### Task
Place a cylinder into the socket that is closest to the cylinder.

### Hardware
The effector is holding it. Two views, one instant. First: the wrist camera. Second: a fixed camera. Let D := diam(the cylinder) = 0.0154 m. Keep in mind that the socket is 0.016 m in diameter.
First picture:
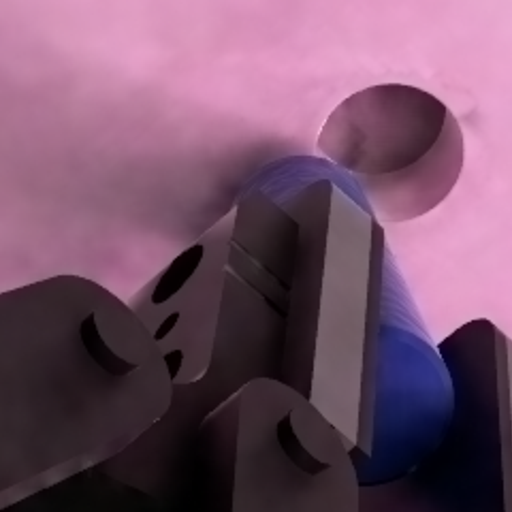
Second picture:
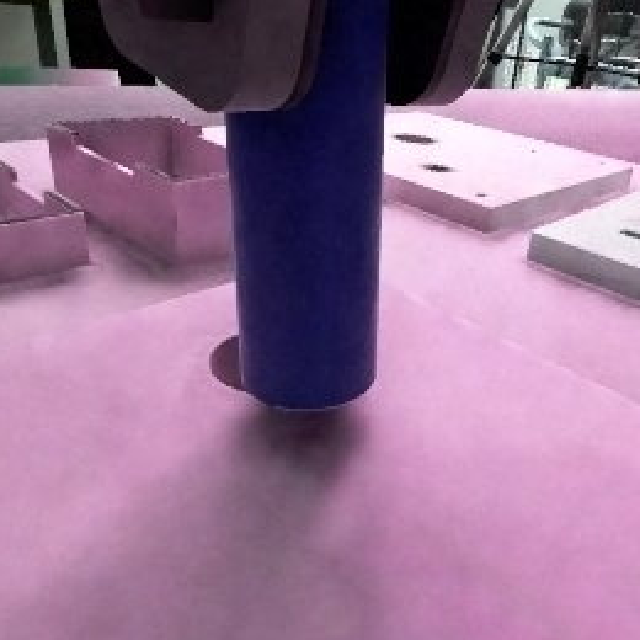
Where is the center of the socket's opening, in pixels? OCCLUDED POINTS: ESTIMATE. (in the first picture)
(389, 154)
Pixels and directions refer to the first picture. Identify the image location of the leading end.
(299, 220)
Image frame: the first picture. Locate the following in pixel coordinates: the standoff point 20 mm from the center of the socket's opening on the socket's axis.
(410, 227)
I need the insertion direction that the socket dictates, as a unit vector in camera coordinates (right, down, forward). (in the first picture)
[-0.09, -0.31, 0.95]
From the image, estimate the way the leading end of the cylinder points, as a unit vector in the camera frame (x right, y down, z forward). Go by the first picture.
[-0.14, -0.26, 0.96]
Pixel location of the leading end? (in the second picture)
(310, 378)
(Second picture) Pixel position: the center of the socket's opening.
(273, 358)
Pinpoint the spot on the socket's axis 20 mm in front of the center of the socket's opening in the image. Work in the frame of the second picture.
(275, 215)
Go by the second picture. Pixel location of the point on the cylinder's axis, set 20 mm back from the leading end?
(307, 210)
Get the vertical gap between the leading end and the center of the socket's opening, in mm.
4.1 mm
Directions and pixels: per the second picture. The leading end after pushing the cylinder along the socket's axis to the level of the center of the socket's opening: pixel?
(308, 406)
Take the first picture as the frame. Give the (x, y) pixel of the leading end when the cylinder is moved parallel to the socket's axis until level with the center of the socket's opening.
(296, 206)
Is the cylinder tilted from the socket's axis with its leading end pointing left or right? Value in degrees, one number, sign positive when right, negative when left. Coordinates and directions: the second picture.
3
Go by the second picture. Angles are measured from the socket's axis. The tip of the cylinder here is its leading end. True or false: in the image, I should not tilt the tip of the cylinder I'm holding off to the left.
False
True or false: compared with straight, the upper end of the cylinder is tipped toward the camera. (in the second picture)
False
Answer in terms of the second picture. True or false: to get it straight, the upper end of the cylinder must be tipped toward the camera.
True
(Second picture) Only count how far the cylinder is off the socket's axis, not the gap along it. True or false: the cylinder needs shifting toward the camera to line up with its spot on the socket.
False
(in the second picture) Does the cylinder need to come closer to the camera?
No.
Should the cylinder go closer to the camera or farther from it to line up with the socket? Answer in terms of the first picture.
Closer
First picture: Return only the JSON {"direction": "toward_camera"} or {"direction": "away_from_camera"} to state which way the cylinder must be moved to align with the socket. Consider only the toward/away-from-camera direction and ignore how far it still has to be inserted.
{"direction": "toward_camera"}
